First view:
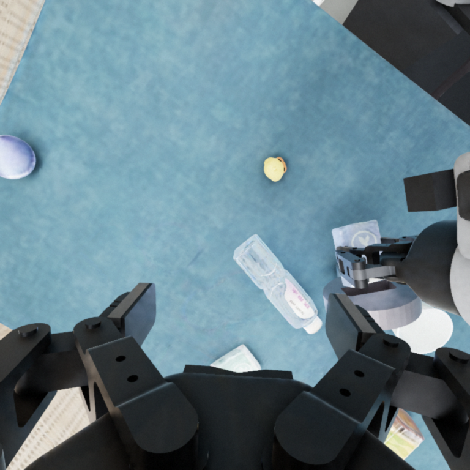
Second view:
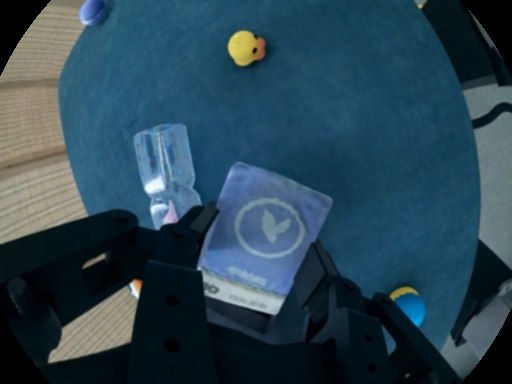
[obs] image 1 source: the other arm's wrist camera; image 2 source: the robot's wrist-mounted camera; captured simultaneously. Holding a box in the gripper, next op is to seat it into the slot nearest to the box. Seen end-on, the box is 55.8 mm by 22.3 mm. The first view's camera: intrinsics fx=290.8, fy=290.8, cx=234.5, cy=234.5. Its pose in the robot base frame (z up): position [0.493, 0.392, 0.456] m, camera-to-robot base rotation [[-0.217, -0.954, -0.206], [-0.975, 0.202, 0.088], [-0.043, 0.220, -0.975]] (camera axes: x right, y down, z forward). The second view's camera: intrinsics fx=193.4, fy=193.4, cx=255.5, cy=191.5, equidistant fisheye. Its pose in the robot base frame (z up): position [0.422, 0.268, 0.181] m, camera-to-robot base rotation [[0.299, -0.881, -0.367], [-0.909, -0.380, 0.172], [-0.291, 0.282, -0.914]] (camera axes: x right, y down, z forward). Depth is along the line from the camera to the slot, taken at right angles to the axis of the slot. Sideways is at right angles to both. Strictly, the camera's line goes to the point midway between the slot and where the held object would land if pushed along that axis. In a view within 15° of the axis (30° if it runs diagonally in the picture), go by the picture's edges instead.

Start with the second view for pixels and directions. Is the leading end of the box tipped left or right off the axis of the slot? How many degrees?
Left, 1°
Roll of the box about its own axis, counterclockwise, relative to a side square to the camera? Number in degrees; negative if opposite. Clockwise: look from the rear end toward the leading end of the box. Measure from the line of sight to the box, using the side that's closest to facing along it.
9
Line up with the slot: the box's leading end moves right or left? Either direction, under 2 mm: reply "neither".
neither
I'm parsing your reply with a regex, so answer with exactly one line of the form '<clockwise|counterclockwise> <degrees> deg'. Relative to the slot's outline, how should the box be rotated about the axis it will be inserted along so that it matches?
clockwise 14 deg
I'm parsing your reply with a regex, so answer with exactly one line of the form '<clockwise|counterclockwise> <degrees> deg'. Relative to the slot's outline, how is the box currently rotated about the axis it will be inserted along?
counterclockwise 14 deg
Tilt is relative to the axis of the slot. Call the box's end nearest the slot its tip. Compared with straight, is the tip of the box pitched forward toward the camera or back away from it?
The tip is pitched forward toward the camera.
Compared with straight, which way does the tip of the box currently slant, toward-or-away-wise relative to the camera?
Toward the camera
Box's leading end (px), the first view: [367, 283]
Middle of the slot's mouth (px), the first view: [368, 288]
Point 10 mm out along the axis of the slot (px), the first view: [367, 280]
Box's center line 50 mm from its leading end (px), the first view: [358, 244]
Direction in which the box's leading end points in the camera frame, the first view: [0.21, 0.98, -0.07]
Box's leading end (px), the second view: [234, 295]
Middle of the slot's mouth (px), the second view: [231, 301]
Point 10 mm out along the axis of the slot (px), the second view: [235, 292]
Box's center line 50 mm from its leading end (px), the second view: [264, 223]
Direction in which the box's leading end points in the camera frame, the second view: [-0.36, 0.93, 0.10]
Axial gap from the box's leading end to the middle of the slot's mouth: 7.3 mm
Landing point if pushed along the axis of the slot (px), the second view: [231, 301]
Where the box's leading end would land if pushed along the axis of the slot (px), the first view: [368, 288]
